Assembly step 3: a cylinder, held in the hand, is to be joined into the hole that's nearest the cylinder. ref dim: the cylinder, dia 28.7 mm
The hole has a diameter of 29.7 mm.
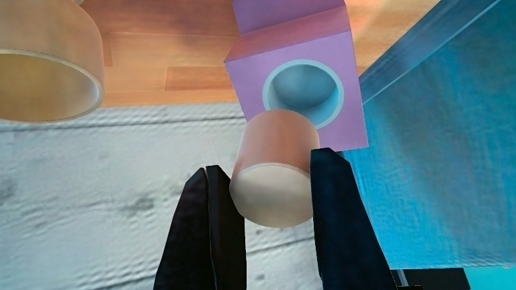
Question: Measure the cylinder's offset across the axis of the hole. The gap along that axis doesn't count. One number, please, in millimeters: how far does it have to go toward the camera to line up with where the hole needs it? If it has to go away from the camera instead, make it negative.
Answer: +6.4 mm
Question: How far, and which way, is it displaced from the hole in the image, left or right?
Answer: 6.1 mm left
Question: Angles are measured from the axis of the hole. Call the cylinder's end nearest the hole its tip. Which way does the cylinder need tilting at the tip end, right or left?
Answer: Right
